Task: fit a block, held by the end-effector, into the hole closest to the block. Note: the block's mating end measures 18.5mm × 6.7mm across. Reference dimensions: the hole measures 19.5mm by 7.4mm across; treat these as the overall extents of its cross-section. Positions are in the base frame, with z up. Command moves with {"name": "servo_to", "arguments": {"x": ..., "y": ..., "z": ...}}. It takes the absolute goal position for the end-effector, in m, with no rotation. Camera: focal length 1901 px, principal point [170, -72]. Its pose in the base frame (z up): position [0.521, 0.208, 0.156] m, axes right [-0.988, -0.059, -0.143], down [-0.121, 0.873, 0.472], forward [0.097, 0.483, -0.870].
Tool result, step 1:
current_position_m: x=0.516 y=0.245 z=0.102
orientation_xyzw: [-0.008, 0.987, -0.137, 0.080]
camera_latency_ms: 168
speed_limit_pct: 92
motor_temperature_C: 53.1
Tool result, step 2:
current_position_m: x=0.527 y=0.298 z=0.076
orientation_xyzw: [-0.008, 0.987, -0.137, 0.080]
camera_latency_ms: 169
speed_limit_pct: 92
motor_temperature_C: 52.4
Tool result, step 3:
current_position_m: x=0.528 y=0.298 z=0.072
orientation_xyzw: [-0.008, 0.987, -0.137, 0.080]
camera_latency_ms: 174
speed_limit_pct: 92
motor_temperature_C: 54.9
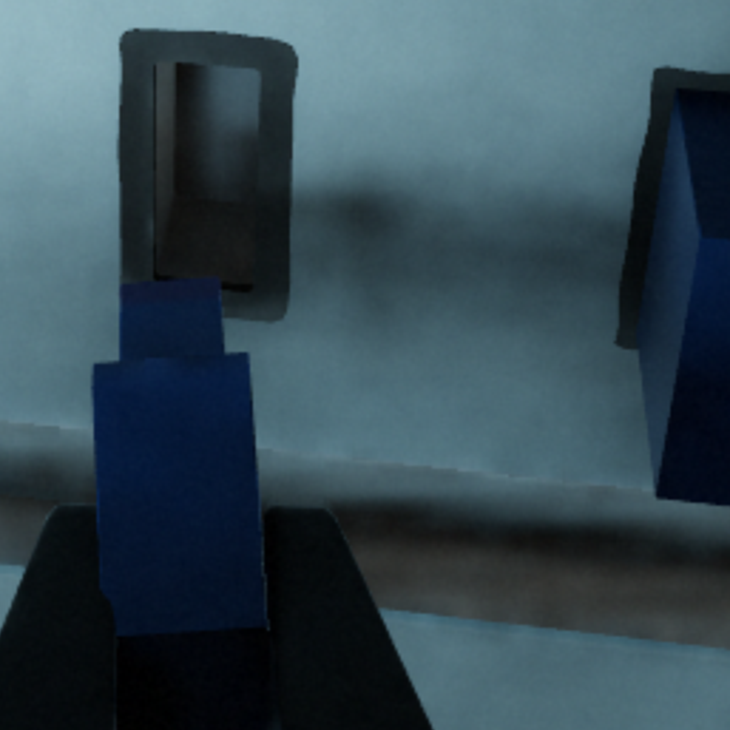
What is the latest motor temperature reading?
54.9 C
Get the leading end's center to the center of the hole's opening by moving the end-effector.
{"name": "servo_to", "arguments": {"x": 0.528, "y": 0.288, "z": 0.062}}
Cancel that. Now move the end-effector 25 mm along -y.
{"name": "servo_to", "arguments": {"x": 0.528, "y": 0.273, "z": 0.072}}
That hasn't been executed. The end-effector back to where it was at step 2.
{"name": "servo_to", "arguments": {"x": 0.527, "y": 0.298, "z": 0.076}}
